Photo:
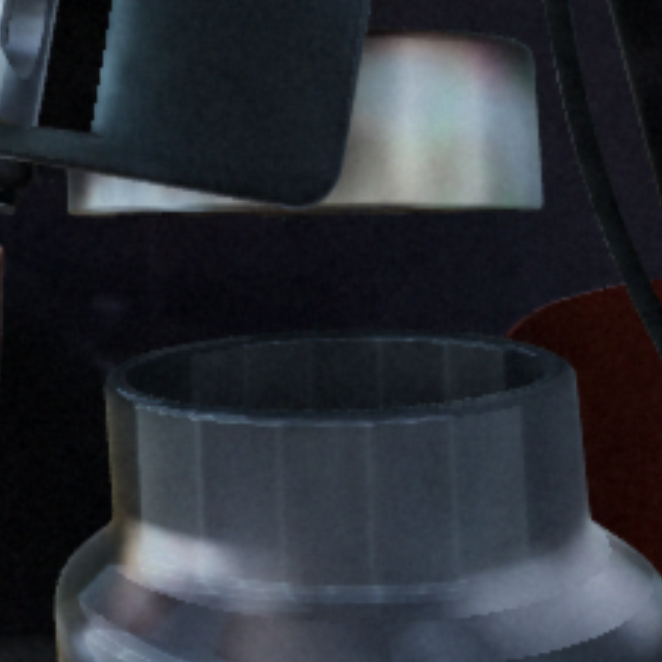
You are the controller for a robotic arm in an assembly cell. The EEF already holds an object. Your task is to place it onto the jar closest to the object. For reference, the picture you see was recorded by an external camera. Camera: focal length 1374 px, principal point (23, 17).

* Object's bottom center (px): (296, 213)
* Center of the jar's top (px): (328, 362)
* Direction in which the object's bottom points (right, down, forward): [0.01, 0.99, -0.16]
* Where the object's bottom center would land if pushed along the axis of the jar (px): (308, 355)
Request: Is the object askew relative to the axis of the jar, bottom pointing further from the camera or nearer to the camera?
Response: Nearer
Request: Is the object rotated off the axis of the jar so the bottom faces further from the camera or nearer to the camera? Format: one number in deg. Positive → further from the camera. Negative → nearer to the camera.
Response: -4
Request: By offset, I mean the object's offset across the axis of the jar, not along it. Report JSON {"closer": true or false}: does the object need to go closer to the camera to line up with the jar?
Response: {"closer": true}
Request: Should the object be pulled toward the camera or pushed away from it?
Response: pulled
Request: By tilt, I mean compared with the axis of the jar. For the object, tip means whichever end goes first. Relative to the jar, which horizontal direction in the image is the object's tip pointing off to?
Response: Left
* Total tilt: 5°
